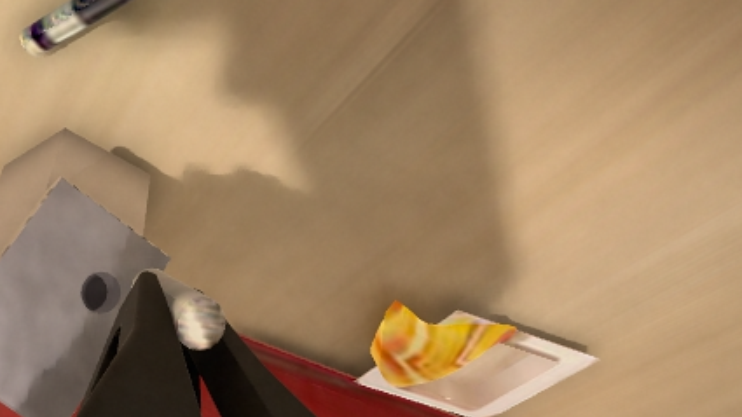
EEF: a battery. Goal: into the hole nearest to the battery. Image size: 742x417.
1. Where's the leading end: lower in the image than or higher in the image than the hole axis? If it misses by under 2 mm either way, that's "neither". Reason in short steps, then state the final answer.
Leading end at (149, 287), hole at (101, 292)
Gap along the axis ≈ 14.5 mm
Pushed straight in, it lands at (134, 287)
Its miss has a component of 5.3 px toward the top of the picture
Scale that way ≈ 3.62 px/mm
Offset = 5.3 / 3.62 = 1.5 mm
Final answer: neither

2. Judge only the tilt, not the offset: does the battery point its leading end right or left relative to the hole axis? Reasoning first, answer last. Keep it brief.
Leading end at (149, 287)
30 mm back along its center line: (181, 309)
If it were straight, that would be at (190, 287)
The difference has a component of 9.2 px left
At about 4.33 px/mm, that's 9.2 / 4.33 = 2.1 mm
Its tail end leans asin(2.1 / 30) = 4° that way, so its leading end points right
Final answer: right

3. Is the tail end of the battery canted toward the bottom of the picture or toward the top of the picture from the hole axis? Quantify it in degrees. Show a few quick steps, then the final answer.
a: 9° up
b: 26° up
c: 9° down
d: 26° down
Leading end at (149, 287)
30 mm back along its center line: (181, 309)
If it were straight, that would be at (190, 287)
The difference has a component of 22.2 px toward the bottom of the picture
At about 4.76 px/mm, that's 22.2 / 4.76 = 4.7 mm
Its tail end leans asin(4.7 / 30) = 9° that way, so its leading end points toward the top of the picture
Final answer: c

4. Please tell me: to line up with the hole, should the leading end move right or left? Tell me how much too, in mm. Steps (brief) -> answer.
Leading end at (149, 287), hole at (101, 292)
Gap along the axis ≈ 14.5 mm
Pushed straight in, it lands at (134, 287)
Its miss has a component of 33.4 px right
Scale that way ≈ 3.41 px/mm
Offset = 33.4 / 3.41 = 9.8 mm
Final answer: 9.8 mm left

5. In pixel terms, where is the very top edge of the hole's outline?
(101, 271)

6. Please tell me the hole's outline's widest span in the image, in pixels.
42

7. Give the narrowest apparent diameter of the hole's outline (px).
39

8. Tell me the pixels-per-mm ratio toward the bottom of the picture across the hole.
3.7

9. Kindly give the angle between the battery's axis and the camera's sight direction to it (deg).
16

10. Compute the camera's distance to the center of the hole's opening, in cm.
17.6 cm

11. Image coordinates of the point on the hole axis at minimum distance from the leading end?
(113, 293)
